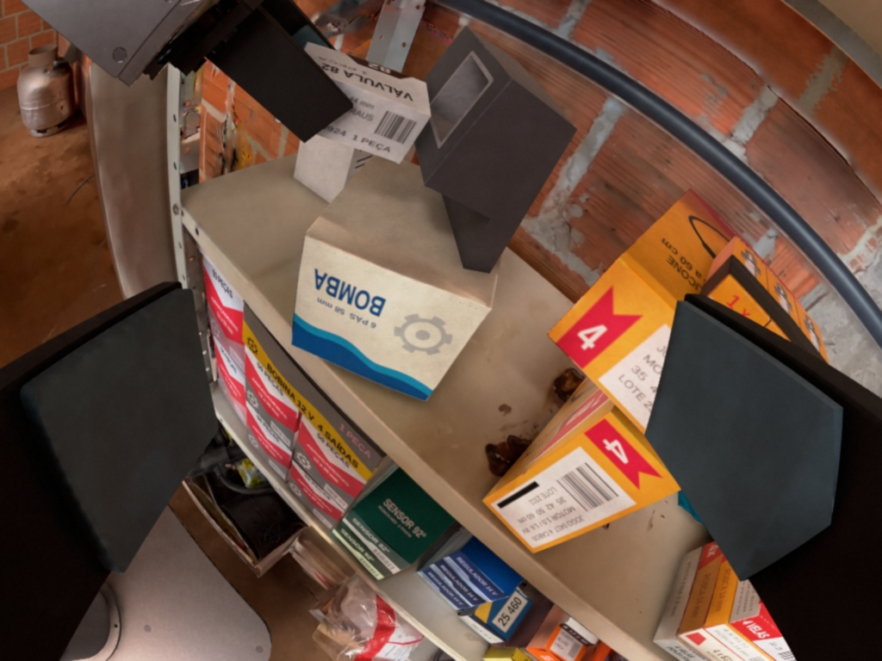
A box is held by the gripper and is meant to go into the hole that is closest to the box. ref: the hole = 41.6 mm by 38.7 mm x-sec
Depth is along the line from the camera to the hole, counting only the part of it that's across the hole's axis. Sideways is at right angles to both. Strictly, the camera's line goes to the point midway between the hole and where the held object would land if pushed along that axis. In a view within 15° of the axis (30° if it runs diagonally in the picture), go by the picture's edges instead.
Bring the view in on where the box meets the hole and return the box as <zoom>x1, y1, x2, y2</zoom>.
<zoom>250, 10, 520, 280</zoom>
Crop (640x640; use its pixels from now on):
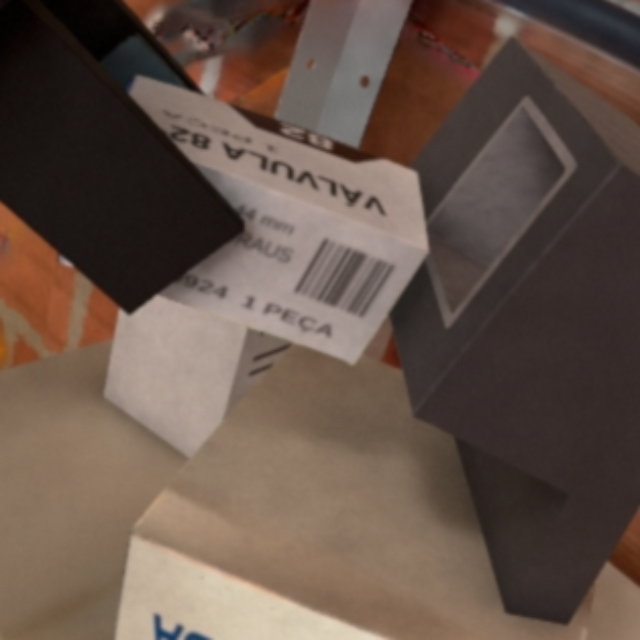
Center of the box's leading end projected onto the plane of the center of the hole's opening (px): [410, 278]
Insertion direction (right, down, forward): [0.80, 0.23, 0.55]
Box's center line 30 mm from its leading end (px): [266, 219]
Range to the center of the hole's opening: 22.7 cm
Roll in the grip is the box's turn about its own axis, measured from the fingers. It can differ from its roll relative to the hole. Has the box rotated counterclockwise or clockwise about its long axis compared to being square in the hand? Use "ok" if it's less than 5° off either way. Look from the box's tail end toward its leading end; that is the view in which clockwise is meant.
Clockwise
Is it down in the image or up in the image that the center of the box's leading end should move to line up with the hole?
Up
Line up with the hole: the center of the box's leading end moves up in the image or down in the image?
Up
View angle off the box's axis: 72°
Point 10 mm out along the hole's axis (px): [451, 181]
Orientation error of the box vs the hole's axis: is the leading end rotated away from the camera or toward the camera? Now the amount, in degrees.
Toward, 1°
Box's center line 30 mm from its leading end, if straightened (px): [272, 208]
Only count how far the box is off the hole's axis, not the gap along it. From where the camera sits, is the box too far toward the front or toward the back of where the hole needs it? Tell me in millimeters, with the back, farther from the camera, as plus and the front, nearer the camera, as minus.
+16.7 mm
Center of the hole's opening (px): [489, 204]
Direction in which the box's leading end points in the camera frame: [0.85, 0.18, 0.50]
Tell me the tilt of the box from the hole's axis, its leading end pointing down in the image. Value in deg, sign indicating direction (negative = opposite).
-5
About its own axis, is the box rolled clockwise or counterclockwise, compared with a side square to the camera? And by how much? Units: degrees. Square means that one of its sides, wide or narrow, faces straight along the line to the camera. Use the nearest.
Clockwise, 29°
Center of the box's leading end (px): [387, 266]
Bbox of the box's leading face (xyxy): [350, 171, 432, 367]
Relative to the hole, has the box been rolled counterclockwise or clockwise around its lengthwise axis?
Clockwise
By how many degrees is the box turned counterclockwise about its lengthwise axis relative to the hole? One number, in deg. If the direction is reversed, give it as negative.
-7
